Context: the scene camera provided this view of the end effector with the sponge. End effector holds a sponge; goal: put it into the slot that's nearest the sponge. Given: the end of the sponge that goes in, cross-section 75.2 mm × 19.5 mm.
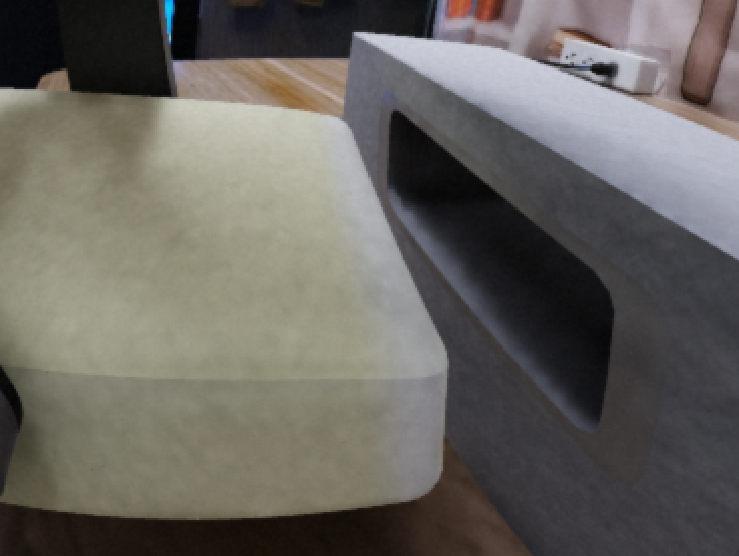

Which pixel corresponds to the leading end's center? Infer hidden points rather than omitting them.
(377, 244)
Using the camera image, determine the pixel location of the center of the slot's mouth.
(457, 229)
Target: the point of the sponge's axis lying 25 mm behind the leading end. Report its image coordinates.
(206, 234)
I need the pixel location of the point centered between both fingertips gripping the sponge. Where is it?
(69, 241)
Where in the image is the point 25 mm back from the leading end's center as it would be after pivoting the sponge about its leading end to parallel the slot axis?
(205, 258)
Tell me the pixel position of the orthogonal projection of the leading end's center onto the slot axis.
(371, 237)
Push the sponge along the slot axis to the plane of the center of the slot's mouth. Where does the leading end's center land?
(466, 235)
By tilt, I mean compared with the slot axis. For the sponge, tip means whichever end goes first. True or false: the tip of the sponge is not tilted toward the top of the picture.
True
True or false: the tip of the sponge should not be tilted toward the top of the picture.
False
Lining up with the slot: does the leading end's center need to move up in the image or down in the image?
up
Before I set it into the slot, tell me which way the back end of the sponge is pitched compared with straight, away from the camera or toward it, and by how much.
Away from the camera by 4°
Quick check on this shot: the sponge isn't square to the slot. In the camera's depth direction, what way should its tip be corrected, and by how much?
Away from the camera, 4°
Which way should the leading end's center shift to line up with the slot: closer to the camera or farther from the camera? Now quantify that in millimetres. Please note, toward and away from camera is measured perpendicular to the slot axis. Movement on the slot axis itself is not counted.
3.0 mm farther
